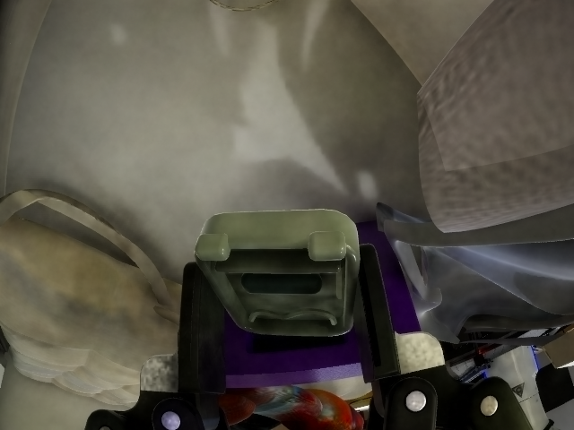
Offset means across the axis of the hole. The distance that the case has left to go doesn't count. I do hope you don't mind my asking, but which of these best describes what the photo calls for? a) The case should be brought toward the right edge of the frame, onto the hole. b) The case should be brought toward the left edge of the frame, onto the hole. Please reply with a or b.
b

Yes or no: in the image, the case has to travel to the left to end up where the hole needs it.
Yes

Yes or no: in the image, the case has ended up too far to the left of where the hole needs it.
No

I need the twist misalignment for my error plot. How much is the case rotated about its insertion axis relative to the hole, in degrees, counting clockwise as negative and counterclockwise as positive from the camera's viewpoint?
-9°

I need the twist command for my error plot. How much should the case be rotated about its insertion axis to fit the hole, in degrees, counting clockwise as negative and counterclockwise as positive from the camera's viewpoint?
9°

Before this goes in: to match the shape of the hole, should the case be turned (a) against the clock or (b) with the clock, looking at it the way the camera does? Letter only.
a

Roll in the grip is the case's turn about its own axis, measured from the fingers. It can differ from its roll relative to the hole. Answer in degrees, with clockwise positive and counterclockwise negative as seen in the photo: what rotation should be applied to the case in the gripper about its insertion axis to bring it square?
-9°

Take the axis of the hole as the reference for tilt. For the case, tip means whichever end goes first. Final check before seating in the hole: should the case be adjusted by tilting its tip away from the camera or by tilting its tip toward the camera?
It should be adjusted by tilting its tip 3° away from the camera.

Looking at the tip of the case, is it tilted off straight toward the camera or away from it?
Toward
